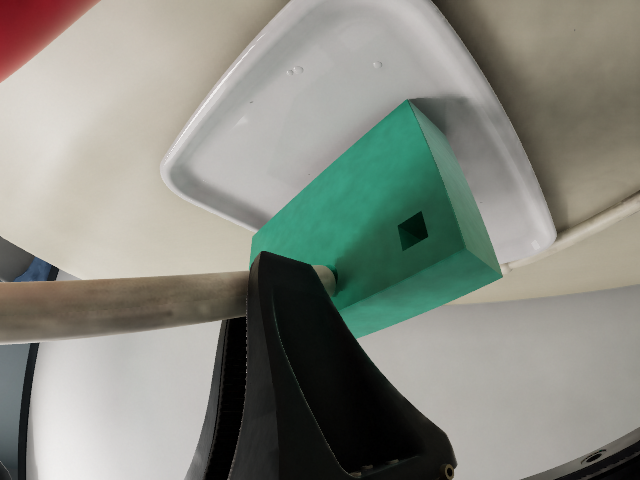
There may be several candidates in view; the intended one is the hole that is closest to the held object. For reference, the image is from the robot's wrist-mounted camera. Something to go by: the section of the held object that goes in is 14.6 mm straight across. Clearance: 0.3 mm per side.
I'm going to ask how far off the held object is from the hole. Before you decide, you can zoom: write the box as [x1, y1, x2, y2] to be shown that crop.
[220, 190, 400, 370]
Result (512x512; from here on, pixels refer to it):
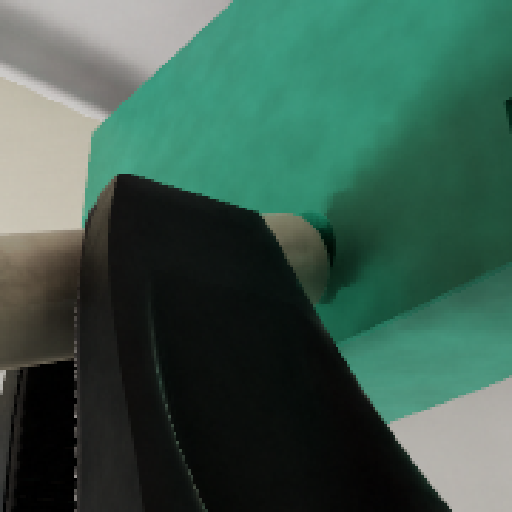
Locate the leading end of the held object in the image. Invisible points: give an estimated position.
[298, 263]
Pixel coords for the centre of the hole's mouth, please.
[300, 261]
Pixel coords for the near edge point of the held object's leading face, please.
[335, 272]
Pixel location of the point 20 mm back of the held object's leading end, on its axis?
[191, 278]
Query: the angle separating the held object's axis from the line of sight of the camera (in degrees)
43°
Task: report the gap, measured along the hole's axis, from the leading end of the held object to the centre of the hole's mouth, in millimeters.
2.5 mm
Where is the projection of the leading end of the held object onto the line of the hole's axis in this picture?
[286, 256]
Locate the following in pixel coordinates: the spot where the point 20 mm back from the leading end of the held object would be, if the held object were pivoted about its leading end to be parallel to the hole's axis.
[180, 221]
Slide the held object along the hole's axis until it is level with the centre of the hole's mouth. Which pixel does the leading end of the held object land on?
[311, 268]
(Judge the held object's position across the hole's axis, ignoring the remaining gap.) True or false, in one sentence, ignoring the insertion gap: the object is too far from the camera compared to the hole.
False, it is not too far from the camera.
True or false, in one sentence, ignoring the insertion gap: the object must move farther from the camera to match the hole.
True, it must move farther from the camera.
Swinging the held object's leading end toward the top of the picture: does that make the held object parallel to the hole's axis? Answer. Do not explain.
no
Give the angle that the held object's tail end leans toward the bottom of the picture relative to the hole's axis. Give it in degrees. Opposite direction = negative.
18
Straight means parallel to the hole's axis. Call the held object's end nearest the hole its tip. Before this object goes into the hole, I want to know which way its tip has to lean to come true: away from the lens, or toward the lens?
Toward the lens
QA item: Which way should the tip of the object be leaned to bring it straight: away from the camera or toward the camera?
The tip should be leaned 15° toward the camera.
